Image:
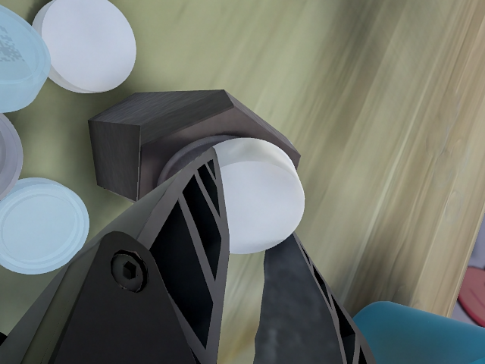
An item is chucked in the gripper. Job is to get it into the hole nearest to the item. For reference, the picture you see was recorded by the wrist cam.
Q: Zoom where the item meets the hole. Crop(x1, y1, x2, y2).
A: crop(150, 20, 380, 250)
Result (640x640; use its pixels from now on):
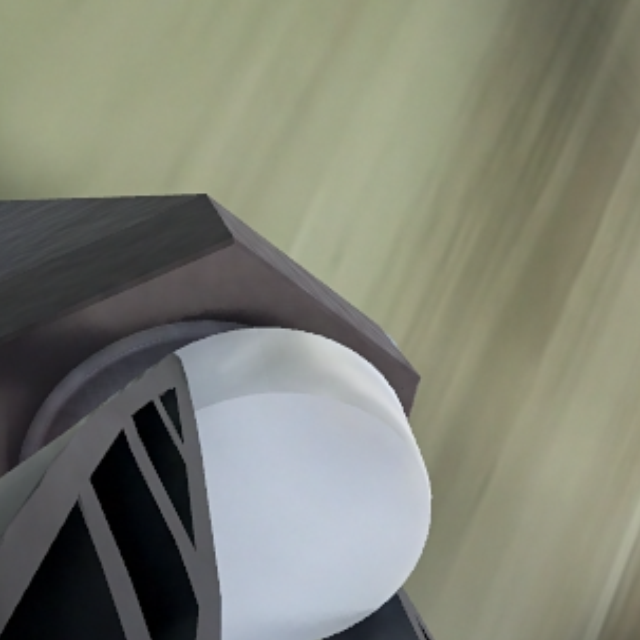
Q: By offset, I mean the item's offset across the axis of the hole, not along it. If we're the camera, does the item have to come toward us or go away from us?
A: away from us
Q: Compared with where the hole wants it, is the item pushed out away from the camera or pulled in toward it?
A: Pulled in
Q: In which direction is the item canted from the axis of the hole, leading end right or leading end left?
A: right
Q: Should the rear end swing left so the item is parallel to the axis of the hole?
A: no
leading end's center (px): (257, 462)
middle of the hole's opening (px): (193, 479)
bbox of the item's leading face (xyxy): [102, 325, 408, 578]
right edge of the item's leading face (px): (405, 417)
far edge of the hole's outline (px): (239, 591)
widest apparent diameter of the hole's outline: 319 px
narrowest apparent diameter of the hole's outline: 263 px
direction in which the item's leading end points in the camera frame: [-0.10, -0.56, 0.82]
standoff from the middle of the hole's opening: 4.5 mm
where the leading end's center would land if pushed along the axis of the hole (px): (247, 441)
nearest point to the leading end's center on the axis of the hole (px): (200, 501)
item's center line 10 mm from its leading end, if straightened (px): (280, 515)
